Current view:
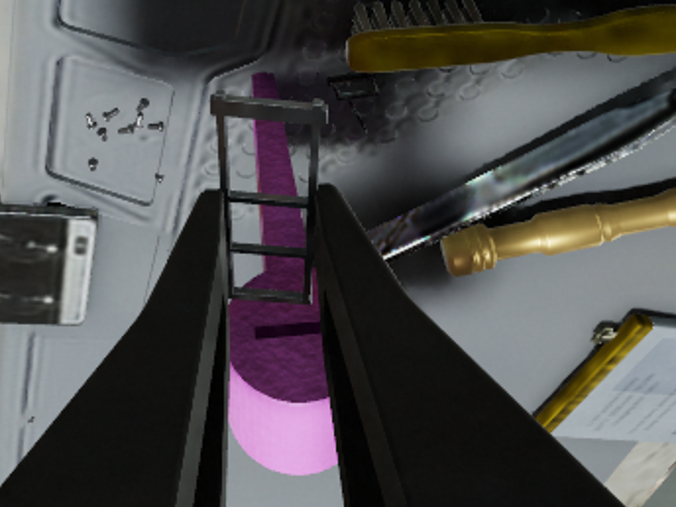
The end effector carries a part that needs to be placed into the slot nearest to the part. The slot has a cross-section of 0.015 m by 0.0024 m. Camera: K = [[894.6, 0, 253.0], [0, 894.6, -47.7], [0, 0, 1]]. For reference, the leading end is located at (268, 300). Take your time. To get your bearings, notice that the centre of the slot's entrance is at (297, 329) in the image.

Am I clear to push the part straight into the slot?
No. Swing the part's back end 5 degrees toward the camera, pivoting on its leading end. Roll it 14 degrees counterclockwise, as seen from its back end. Shift the part 5 mm right and 4 mm away from the camera. Then slide it straight in.
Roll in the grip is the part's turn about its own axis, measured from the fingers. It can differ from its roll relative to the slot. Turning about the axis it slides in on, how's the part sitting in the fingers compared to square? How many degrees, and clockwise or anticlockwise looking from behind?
11 degrees clockwise
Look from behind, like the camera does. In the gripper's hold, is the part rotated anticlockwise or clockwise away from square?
It's rotated clockwise by 11 degrees.
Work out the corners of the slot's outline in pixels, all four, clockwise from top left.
(254, 327), (338, 319), (341, 331), (255, 339)
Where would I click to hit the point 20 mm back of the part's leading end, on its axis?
(267, 212)
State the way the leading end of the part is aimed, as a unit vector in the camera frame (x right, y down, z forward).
[0.01, 0.87, 0.50]
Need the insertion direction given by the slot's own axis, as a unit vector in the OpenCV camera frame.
[0.02, 0.82, 0.57]
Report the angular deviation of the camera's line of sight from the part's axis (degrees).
39 degrees
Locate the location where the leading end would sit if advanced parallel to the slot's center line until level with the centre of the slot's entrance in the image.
(269, 348)
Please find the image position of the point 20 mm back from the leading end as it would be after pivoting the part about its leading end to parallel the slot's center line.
(266, 221)
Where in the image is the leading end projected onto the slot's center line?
(297, 282)
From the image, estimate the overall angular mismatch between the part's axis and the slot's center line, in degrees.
5 degrees
